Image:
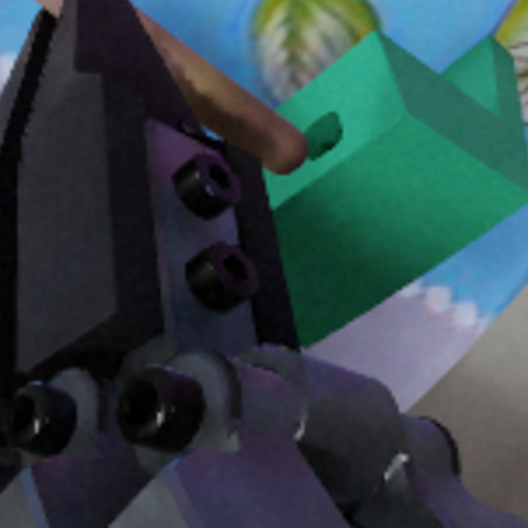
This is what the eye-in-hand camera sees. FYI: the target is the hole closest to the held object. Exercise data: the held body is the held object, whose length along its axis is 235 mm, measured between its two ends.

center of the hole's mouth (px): x=322, y=135
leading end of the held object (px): x=299, y=161
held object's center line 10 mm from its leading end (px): x=245, y=122
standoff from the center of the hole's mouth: 13 mm
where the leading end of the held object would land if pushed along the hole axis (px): x=359, y=195
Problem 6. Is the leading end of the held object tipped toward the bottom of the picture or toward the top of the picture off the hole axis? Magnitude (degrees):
4 degrees down
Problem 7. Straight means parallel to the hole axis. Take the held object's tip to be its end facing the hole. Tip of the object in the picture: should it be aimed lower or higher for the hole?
higher
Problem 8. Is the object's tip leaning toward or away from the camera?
It's leaning toward the camera.
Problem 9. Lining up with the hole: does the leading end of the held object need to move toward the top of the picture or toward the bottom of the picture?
up
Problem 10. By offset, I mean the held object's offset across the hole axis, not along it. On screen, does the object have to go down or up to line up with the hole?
Up
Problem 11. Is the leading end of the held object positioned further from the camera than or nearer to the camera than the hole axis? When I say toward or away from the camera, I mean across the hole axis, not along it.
nearer
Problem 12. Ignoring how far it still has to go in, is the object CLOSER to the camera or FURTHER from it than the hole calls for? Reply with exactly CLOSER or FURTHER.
CLOSER
